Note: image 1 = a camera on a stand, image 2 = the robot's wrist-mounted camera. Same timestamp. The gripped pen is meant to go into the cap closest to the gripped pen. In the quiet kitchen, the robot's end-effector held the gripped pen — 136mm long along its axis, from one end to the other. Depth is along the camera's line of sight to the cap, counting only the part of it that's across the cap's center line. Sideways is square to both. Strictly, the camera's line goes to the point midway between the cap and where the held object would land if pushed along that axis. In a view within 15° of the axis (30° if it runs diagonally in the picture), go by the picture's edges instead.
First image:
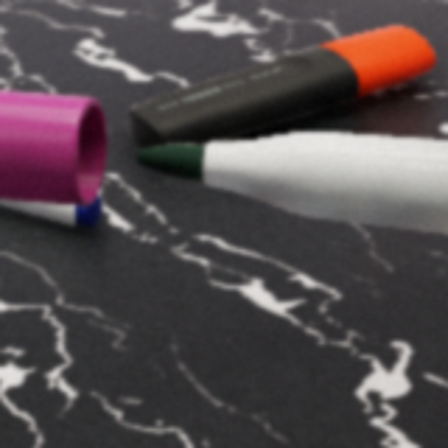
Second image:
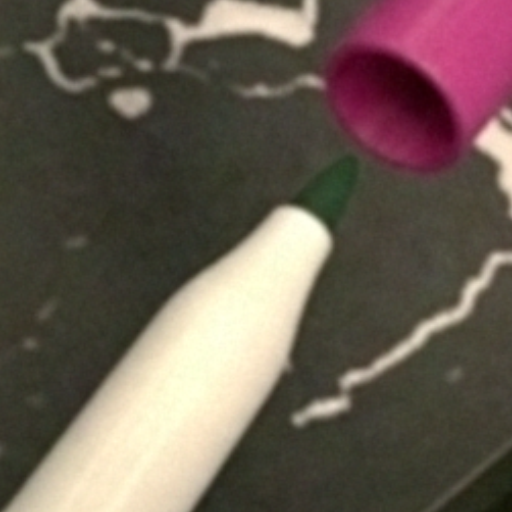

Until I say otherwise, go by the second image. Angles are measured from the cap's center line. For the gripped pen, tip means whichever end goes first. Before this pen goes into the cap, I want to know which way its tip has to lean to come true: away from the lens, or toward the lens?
Away from the lens
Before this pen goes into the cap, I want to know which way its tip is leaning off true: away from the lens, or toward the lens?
Toward the lens
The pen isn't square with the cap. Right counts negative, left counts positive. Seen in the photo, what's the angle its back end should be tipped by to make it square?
3.7°
